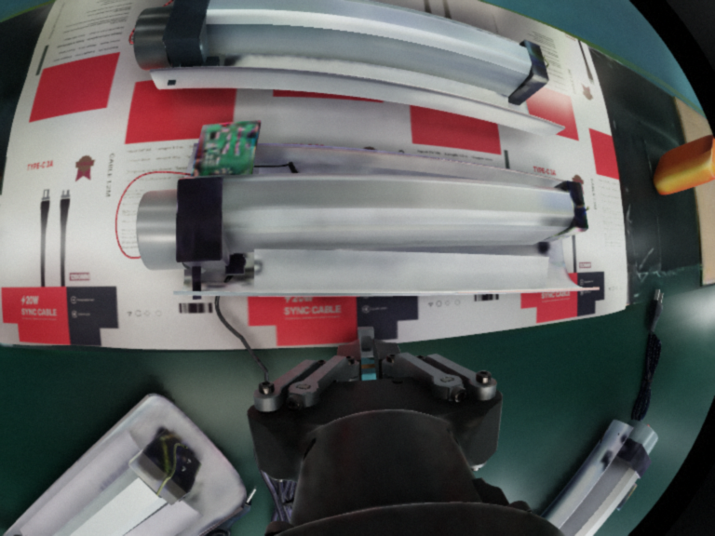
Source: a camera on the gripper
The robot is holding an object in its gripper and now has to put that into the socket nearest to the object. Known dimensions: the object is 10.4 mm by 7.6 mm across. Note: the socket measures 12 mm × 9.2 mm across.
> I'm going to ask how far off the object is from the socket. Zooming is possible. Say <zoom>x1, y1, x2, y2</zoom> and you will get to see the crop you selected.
<zoom>310, 290, 410, 390</zoom>
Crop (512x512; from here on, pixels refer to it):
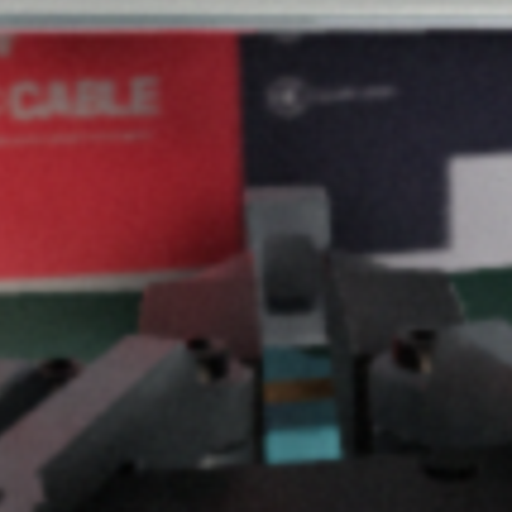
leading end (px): (289, 338)
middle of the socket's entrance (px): (291, 390)
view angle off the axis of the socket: 74.3 degrees
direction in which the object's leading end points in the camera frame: [0.03, 1.00, 0.07]
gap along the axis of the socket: 7.7 mm
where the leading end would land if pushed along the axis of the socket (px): (290, 394)
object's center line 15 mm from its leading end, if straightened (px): (286, 225)
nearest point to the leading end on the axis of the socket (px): (289, 334)
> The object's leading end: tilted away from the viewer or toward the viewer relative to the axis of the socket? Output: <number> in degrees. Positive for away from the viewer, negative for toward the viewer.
4.3
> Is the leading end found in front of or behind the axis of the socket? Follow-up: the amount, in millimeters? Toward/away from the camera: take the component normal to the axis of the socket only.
Hard to tell from this view: somewhere between 5.0 mm in front and 5.0 mm behind. I'd look again from closer, or from another side.
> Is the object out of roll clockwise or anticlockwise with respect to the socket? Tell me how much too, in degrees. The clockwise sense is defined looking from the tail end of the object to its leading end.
Unclear from this view: probably between 20.0 degrees clockwise and 9.0 degrees anticlockwise. A closer look or another angle would help.
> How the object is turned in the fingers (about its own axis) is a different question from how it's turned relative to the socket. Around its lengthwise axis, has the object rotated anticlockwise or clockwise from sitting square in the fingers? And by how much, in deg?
Unclear from this view: probably between 23.0 degrees clockwise and 6.0 degrees anticlockwise. A closer look or another angle would help.
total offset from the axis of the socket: 1.9 mm
